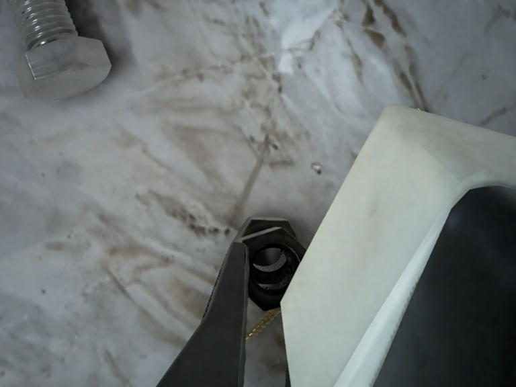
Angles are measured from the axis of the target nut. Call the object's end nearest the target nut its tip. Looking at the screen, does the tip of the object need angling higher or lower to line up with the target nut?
Higher

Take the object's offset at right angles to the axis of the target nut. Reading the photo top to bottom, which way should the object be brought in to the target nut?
Toward the top

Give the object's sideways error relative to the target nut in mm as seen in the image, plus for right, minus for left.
-2.1 mm

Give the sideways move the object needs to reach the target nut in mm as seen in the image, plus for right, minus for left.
+2.1 mm
